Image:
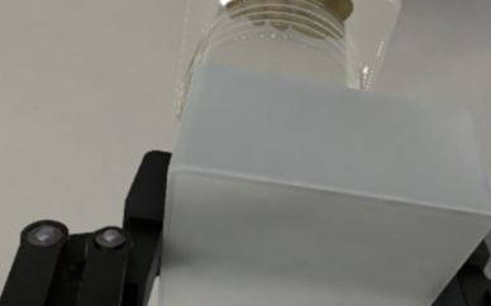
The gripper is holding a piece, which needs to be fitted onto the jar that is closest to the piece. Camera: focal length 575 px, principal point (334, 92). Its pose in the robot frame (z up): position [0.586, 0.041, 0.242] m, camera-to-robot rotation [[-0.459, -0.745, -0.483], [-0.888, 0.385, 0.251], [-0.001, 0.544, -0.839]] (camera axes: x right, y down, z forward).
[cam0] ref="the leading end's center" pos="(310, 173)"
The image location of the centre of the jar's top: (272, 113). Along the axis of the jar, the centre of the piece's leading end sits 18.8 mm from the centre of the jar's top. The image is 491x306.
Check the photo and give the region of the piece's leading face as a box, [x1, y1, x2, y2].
[177, 58, 477, 253]

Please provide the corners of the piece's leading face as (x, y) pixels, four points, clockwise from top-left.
(195, 58), (477, 110), (390, 253), (177, 224)

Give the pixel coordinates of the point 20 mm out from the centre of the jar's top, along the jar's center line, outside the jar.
(264, 164)

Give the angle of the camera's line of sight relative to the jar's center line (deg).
36 deg

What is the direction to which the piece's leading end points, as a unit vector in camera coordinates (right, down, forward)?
[0.00, -0.69, 0.72]

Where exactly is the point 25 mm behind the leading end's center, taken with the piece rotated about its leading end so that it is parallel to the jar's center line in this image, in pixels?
(306, 259)

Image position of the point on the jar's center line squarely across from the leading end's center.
(264, 160)

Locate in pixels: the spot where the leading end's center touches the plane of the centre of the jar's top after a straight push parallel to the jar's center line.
(313, 125)

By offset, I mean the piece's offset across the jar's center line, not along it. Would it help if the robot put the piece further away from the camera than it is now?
No

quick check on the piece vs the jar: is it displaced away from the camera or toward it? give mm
away from the camera, 2.5 mm

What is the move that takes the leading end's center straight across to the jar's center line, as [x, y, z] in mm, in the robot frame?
[8.1, 7.5, 0.0]

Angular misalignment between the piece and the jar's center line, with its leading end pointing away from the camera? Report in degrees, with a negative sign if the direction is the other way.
-11

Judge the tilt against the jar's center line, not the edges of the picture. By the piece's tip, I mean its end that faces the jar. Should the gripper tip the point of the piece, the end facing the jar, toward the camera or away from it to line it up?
Away from it

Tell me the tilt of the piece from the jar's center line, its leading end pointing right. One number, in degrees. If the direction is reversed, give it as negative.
-1

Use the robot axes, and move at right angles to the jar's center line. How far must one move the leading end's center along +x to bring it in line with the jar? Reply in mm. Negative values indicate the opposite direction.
+8.1

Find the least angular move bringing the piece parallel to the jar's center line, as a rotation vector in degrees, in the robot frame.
[5, 10, 0]

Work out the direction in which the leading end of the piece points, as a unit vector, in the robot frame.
[0.17, -0.08, -0.98]

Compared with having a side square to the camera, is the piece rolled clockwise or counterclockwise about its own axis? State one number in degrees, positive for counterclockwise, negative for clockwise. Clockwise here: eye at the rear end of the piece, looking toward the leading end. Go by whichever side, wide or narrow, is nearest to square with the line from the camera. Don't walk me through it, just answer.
-11

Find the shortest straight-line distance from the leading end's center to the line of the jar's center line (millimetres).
11.0 mm
